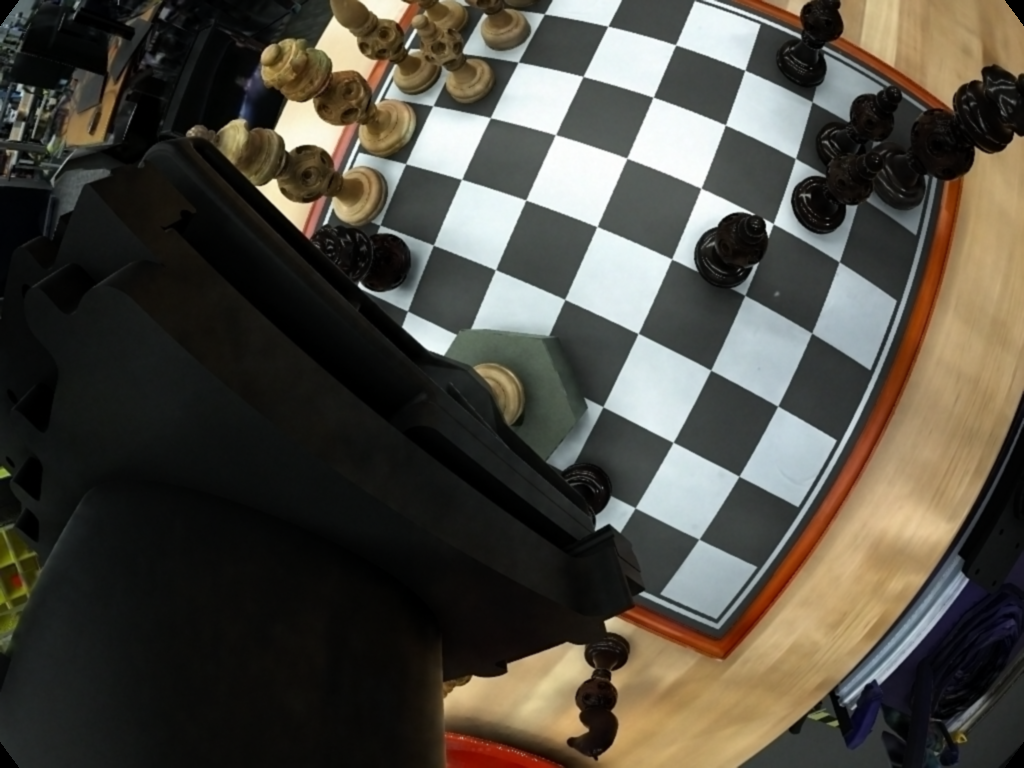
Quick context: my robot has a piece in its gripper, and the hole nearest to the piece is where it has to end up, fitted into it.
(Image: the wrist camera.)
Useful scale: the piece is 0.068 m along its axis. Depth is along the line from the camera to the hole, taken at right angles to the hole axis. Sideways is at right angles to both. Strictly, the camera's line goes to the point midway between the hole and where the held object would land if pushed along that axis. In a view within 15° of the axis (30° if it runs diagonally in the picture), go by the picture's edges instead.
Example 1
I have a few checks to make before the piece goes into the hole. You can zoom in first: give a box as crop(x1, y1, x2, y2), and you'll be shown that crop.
crop(450, 300, 630, 480)
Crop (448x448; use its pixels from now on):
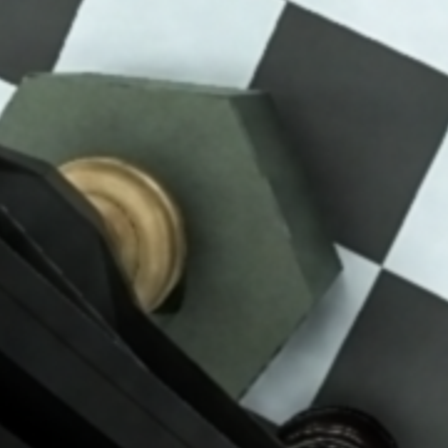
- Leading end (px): (110, 237)
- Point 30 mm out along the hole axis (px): (39, 303)
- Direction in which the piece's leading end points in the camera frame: [0.30, -0.12, 0.95]
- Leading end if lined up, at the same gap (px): (98, 273)
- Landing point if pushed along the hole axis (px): (119, 233)
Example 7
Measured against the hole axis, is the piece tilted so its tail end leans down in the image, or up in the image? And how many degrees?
0°
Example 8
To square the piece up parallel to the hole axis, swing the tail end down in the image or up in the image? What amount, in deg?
0°
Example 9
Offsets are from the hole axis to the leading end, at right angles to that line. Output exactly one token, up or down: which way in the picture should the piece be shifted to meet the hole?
down
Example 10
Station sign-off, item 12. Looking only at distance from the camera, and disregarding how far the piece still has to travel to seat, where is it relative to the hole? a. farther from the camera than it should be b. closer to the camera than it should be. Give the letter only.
b
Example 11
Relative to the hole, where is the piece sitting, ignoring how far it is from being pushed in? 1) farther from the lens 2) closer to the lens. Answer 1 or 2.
2
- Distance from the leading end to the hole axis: 7 mm
